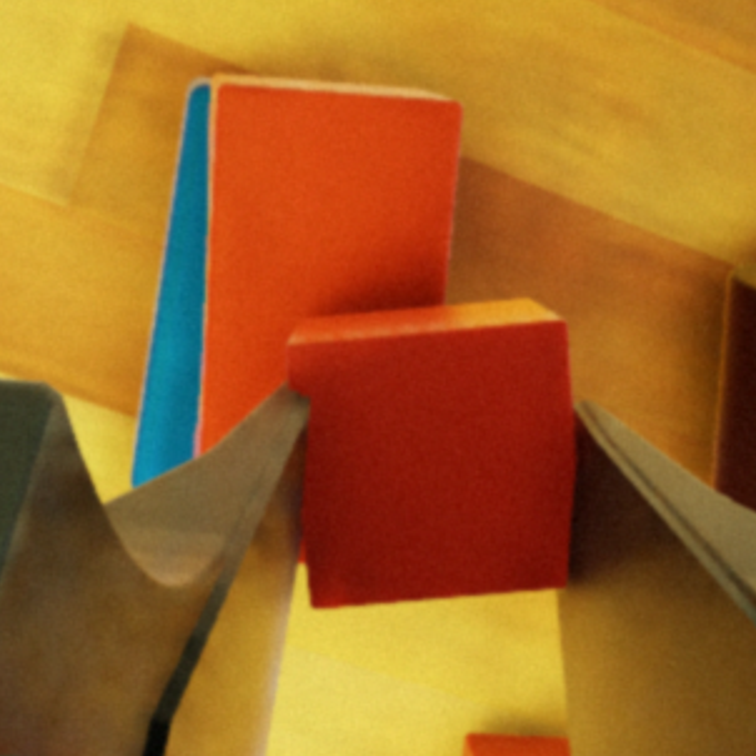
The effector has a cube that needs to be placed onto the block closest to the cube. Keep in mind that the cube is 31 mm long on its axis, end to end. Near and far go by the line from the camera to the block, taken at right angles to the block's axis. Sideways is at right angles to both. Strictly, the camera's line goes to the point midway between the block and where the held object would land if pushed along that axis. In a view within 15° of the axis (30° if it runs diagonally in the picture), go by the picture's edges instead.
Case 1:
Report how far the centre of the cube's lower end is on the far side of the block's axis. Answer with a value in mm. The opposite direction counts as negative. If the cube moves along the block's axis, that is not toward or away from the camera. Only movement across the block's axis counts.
14
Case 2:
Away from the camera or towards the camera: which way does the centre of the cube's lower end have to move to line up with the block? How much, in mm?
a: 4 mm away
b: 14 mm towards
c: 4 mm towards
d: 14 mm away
b
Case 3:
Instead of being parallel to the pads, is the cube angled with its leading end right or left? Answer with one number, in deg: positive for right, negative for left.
0
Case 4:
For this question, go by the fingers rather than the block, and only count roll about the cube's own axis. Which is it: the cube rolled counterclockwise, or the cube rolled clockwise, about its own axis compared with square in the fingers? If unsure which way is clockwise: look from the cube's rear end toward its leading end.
Counterclockwise
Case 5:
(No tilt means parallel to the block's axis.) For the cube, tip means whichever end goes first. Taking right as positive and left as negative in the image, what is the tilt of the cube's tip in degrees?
3°
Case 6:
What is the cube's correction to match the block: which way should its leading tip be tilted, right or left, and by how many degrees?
Left, 3 degrees
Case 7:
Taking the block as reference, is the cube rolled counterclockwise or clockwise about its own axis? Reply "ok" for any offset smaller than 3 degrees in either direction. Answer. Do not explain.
Counterclockwise
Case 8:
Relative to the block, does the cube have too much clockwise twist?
No.
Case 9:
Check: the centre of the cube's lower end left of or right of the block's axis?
Right
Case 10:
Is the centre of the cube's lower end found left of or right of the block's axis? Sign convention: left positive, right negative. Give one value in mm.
-6
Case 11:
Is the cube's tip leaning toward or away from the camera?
It's leaning away from the camera.
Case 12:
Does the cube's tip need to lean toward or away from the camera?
It needs to lean toward the camera.
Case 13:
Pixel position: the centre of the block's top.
x=325, y=342
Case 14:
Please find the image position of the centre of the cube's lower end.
x=423, y=420
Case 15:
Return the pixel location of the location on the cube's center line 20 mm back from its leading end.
x=431, y=447
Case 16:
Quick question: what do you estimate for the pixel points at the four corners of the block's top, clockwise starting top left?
x=216, y=82, x=467, y=101, x=421, y=571, x=194, y=565
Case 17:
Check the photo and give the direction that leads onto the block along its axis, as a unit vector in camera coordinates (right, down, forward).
[-0.12, -0.30, 0.95]
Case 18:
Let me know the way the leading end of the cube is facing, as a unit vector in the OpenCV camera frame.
[0.00, -0.17, 0.99]
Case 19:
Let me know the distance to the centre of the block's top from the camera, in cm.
17.5 cm
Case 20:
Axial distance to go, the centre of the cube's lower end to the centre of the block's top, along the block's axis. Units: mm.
Can't tell exactly when looking along the axis: roughly 0 to 14 mm. A side view would help.
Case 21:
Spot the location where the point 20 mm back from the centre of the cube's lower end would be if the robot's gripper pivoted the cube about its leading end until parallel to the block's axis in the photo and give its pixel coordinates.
x=453, y=470
